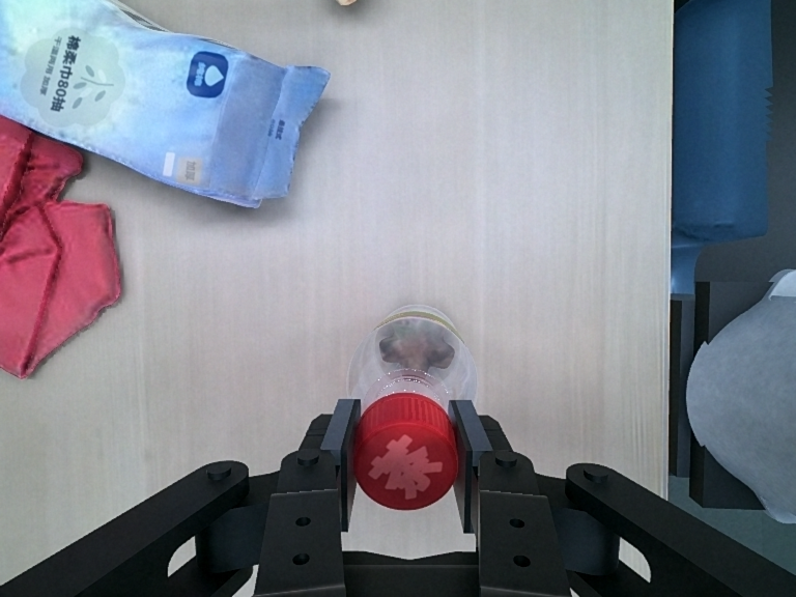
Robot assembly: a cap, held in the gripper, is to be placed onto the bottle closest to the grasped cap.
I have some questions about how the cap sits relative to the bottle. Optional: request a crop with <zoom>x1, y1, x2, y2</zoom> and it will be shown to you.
<zoom>300, 340, 470, 510</zoom>
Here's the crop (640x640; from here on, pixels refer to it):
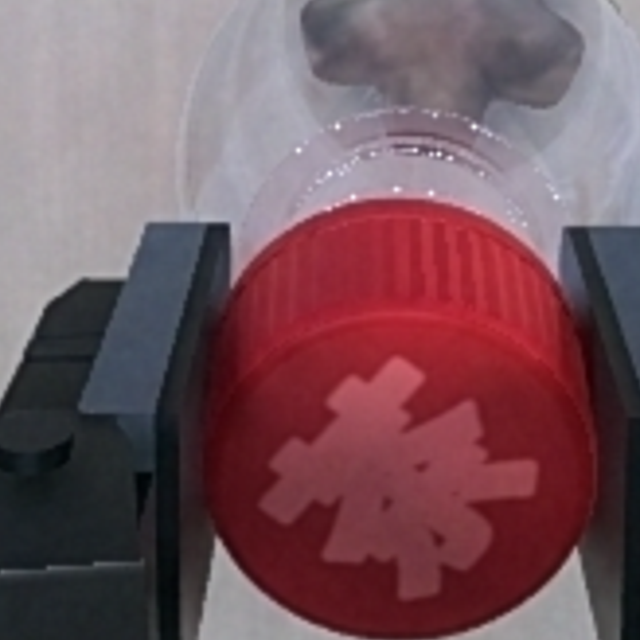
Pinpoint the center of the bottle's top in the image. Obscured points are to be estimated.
[401, 328]
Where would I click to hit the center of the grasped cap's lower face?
[396, 361]
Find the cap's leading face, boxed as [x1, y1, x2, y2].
[213, 195, 579, 519]
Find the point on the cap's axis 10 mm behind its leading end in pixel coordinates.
[397, 435]
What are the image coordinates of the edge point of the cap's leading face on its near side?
[425, 197]
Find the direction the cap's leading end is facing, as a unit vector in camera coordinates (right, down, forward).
[0.00, -0.27, 0.96]
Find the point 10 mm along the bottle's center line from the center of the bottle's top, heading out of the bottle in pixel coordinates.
[395, 365]
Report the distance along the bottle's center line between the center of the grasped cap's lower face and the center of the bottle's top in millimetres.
11.2 mm
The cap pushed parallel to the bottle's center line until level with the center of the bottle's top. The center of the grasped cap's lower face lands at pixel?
[402, 320]
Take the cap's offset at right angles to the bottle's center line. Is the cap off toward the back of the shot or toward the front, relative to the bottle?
Toward the front
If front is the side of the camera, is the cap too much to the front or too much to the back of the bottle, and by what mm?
Too much to the front, 0.8 mm.
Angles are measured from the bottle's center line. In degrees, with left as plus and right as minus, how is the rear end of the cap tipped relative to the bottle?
-5°
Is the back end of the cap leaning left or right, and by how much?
Right, 5°
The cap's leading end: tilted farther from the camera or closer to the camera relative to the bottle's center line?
Closer
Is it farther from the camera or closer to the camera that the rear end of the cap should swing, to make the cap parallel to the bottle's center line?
Closer
